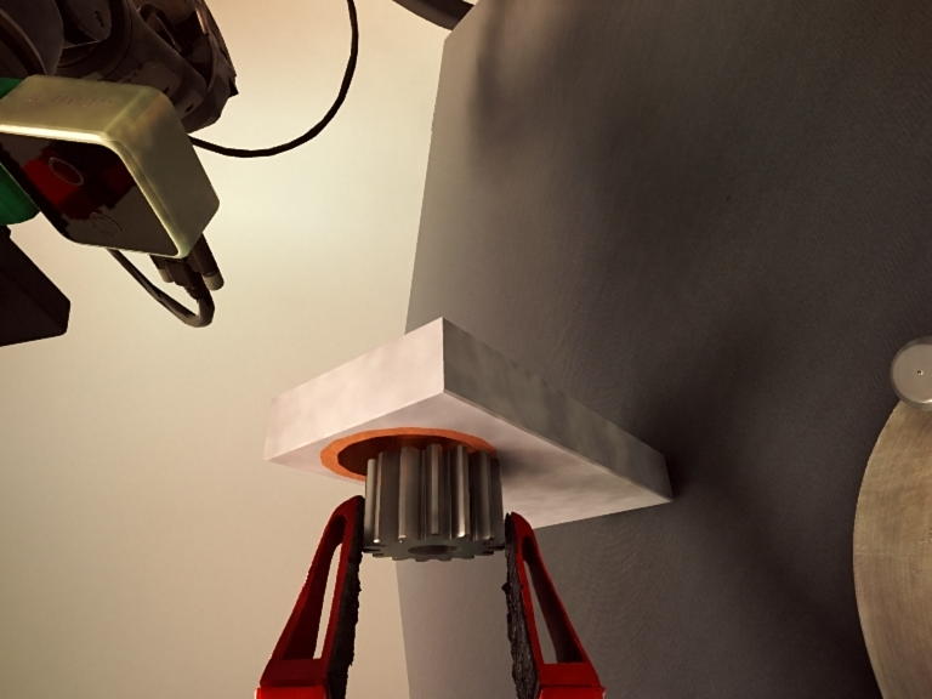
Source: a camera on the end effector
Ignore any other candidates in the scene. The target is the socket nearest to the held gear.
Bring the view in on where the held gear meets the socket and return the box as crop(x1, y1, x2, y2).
crop(230, 250, 600, 620)
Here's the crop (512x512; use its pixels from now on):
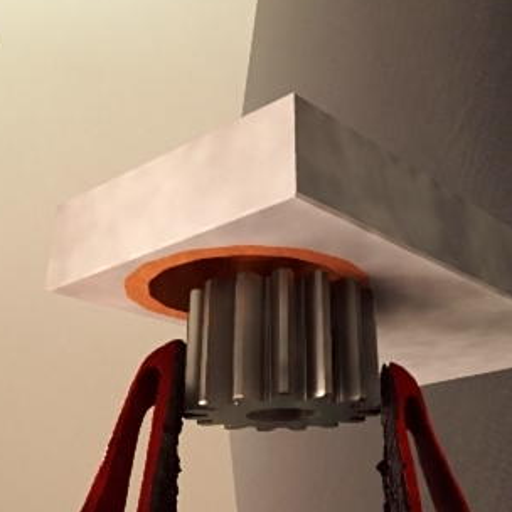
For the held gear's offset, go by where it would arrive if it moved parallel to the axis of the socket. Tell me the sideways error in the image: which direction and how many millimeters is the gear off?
Right, 7 mm
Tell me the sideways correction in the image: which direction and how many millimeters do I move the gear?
Left, 7 mm
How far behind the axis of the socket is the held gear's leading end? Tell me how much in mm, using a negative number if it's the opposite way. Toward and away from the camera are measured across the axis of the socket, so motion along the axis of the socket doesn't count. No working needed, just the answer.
6
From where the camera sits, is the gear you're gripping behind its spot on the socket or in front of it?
Behind
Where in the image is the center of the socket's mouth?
[248, 290]
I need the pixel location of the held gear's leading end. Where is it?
[282, 299]
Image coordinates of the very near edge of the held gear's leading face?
[284, 266]
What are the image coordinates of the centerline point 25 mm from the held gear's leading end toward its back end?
[282, 413]
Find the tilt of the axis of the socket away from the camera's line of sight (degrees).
72°
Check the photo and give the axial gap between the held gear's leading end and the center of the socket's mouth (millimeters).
0 mm
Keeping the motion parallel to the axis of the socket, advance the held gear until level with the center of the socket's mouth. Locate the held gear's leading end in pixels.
[282, 298]
